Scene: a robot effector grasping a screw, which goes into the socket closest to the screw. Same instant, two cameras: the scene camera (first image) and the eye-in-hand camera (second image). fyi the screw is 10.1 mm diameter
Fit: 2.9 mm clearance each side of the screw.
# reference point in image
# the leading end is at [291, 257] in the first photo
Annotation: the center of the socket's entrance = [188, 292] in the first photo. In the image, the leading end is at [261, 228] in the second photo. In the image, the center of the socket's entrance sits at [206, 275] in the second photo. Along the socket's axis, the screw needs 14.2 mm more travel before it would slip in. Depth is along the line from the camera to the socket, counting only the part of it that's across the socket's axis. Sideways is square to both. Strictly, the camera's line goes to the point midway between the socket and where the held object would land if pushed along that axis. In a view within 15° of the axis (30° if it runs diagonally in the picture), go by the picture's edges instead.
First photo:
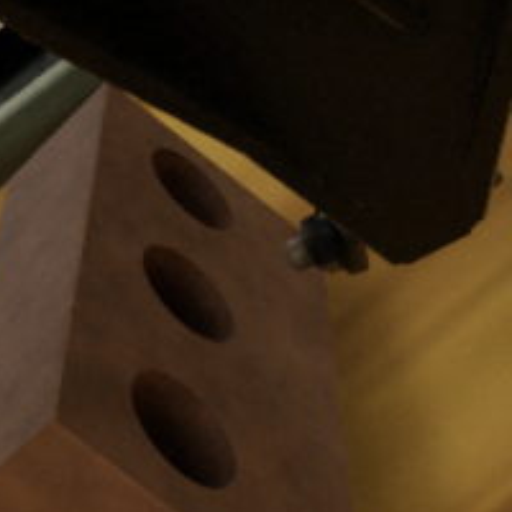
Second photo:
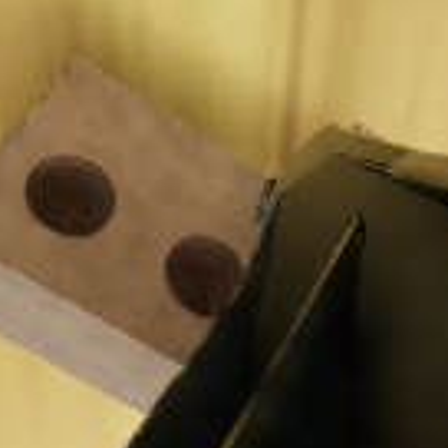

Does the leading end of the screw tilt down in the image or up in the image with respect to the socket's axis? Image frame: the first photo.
up
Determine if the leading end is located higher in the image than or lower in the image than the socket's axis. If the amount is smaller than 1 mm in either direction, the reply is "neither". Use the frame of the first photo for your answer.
lower
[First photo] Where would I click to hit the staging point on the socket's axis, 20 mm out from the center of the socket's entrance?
[296, 198]
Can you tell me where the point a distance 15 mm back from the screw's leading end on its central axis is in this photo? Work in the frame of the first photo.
[401, 209]
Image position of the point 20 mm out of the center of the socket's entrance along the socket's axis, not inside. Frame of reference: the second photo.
[256, 227]
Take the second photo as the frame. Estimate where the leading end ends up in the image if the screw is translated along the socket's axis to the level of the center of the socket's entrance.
[226, 261]
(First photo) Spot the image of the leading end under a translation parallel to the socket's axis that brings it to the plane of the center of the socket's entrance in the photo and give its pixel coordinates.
[215, 322]
